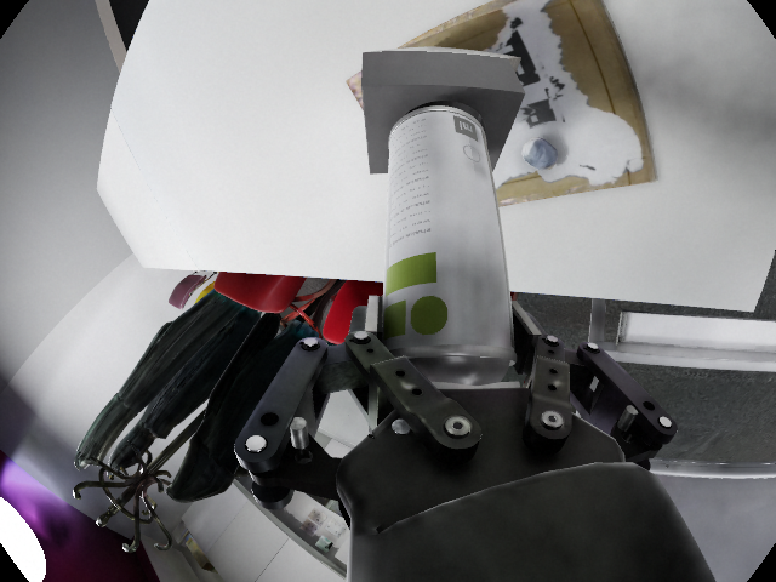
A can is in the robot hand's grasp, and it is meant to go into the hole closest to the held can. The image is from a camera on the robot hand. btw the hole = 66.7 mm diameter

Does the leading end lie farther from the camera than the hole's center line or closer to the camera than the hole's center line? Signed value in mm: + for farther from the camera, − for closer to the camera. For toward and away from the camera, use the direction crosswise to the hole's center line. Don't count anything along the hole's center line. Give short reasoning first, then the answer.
Leading end at (437, 143), hole at (440, 135)
Gap along the axis ≈ 15.7 mm
Pushed straight in, it lands at (434, 128)
Its miss has a component of 7.8 px closer to the camera
Scale that way ≈ 0.96 px/mm
Offset = 7.8 / 0.96 = 8.1 mm
=> -8.1
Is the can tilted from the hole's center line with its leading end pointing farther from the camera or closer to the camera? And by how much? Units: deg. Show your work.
If it were straight, the can would be seen about 47° from end-on
It's seen about 43° from end-on
Its tail end leans 47 - 43 = 4° closer to the camera, so its leading end points farther from the camera
=> 4 degrees farther
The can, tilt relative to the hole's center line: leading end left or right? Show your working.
Leading end at (437, 143)
50 mm back along its center line: (442, 201)
If it were straight, that would be at (446, 204)
The difference has a component of 4.3 px left
At about 1.68 px/mm, that's 4.3 / 1.68 = 2.6 mm
Its tail end leans asin(2.6 / 50) = 3° that way, so its leading end points right
=> Right
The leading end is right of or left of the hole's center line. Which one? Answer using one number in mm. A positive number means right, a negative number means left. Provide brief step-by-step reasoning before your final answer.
Leading end at (437, 143), hole at (440, 135)
Gap along the axis ≈ 15.7 mm
Pushed straight in, it lands at (434, 128)
Its miss has a component of 4.6 px left
Scale that way ≈ 1.4 px/mm
Offset = 4.6 / 1.4 = 3.3 mm
=> -3.3
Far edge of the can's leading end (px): (442, 174)
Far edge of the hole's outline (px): (445, 163)
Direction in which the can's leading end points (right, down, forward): [0.04, -0.94, 0.35]
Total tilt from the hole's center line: 5 degrees
